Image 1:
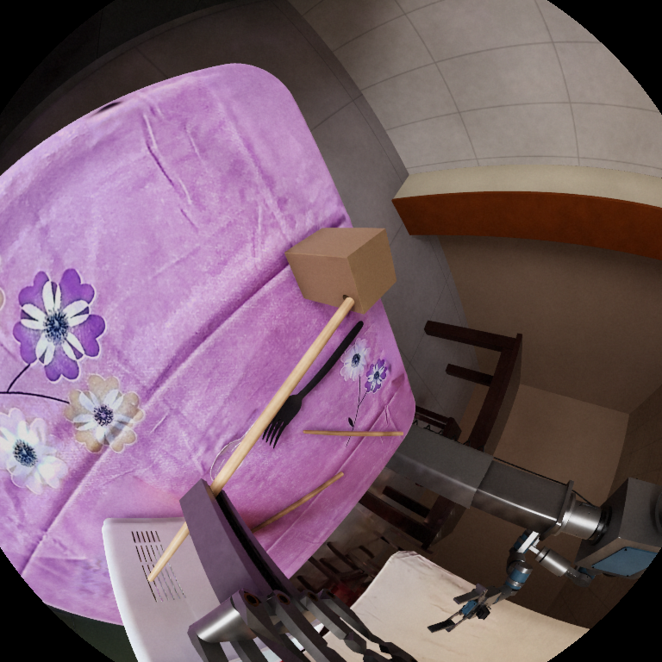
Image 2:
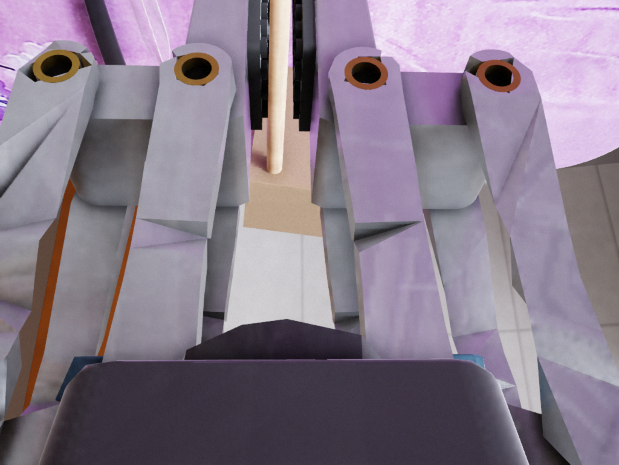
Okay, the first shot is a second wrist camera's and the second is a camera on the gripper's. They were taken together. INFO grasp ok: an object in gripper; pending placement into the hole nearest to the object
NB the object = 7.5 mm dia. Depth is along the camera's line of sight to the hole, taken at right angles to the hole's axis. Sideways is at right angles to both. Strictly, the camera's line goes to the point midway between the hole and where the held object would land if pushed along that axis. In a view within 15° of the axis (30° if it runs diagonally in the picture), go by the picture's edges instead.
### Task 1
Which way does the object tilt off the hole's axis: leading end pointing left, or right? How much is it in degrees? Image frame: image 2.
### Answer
Right, 3 deg
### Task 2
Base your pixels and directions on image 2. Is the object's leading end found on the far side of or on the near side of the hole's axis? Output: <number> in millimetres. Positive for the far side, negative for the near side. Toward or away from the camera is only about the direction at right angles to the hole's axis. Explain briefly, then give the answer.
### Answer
Image 2: leading end at (274, 167), hole at (274, 159)
Image 1: leading end at (350, 300), hole at (346, 298)
Let g be the gap along the axis, d the offset away from image 2's camera, and s the offset to the right in image 2
s ≈ 0.4 mm
In image 2 it looks -3.6 mm out along the axis: 0.54 g + 0.84 d = -3.6
In image 1 it looks -1.3 mm out along the axis: 0.83 g + 0.42 d - 0.37 s = -1.3
Solving: g = 1.2 mm, d = -5.0 mm
Answer: -5.0
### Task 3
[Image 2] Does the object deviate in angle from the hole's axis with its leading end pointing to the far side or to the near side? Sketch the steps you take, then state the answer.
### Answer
Leading end at (274, 167)
50 mm back along its center line: (275, 121)
If it were straight, that would be at (284, 105)
The difference has a component of 16.3 px to the near side
At about 1.95 px/mm, that's 16.3 / 1.95 = 8.4 mm
Its rear end leans asin(8.4 / 50) = 10° that way, so its leading end points to the far side
Answer: Far side
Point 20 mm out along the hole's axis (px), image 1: (330, 313)
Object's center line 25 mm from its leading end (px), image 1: (334, 322)
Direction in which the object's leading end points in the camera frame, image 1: [0.50, -0.69, 0.52]
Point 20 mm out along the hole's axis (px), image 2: (278, 137)
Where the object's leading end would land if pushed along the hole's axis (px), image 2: (274, 168)
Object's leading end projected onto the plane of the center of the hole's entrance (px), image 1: (351, 299)
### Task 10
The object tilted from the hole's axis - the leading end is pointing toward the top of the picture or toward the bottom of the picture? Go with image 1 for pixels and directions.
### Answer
Up
